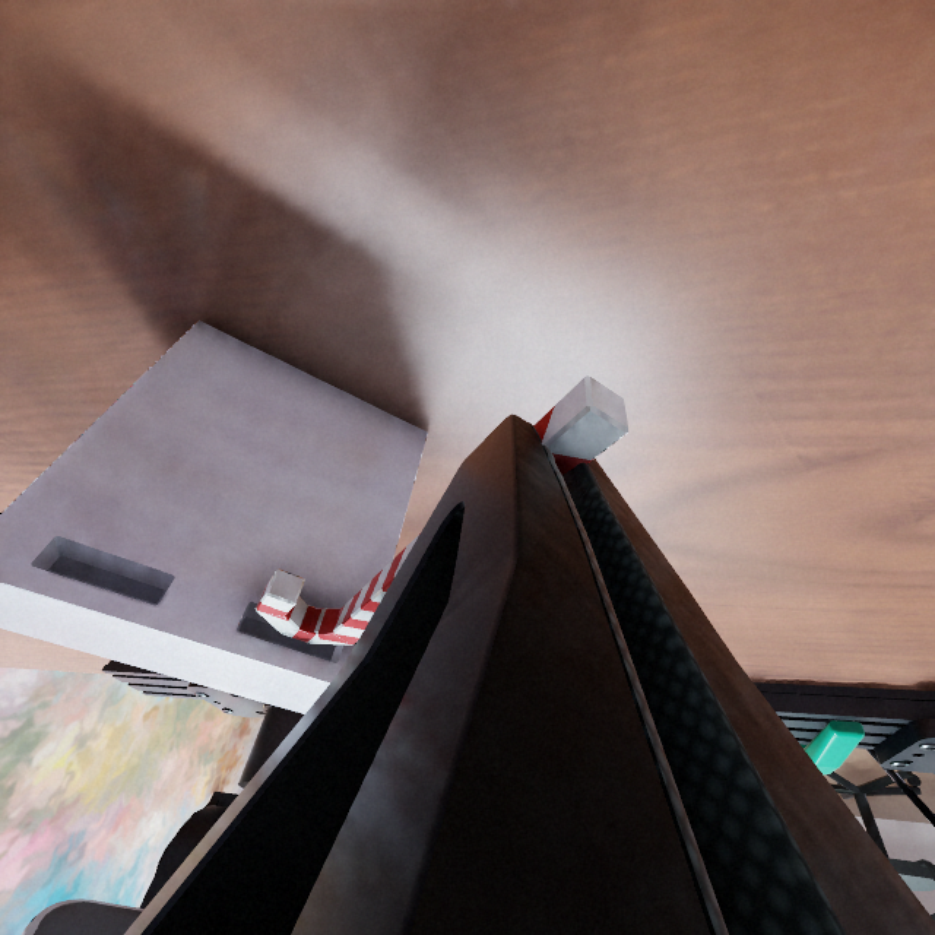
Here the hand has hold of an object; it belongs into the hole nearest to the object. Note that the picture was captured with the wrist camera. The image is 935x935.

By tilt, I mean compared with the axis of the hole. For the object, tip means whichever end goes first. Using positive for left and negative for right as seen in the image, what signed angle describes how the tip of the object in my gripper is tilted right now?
3°

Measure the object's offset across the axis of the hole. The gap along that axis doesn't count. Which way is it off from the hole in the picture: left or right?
Right

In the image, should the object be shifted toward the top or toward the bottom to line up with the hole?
Toward the bottom
